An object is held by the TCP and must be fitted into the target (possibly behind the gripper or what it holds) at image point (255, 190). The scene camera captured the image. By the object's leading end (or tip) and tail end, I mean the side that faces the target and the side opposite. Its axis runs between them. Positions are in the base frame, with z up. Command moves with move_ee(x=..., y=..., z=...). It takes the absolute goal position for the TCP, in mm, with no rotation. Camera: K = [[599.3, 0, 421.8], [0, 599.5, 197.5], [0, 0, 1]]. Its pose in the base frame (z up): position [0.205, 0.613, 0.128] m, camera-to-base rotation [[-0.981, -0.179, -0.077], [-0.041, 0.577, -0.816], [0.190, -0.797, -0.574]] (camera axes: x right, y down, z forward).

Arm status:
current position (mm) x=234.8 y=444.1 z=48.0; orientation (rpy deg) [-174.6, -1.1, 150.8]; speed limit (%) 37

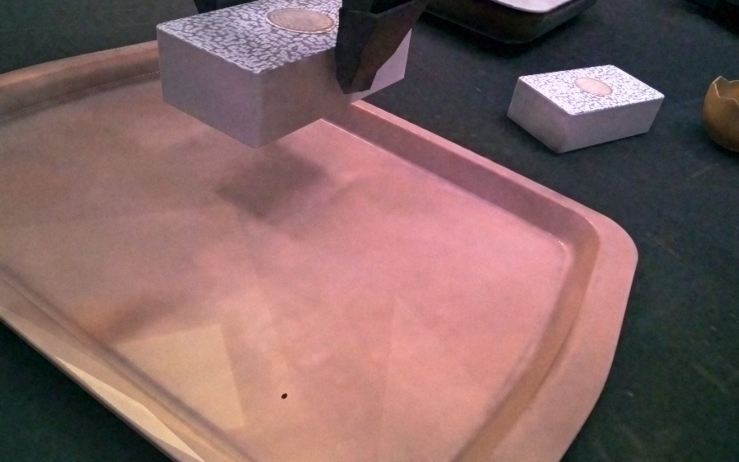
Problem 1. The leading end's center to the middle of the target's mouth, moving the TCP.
move_ee(x=242.5, y=457.9, z=16.7)

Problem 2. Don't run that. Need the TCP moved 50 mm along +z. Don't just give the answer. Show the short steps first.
Now at x=234.8 y=444.1 z=48.0
Move by x=0.0 y=0.0 z=50.0
x: 234.8 + 0.0 = 234.8
y: 444.1 + 0.0 = 444.1
z: 48.0 + 50.0 = 98.0
=> move_ee(x=234.8, y=444.1, z=98.0)

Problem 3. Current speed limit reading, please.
37%
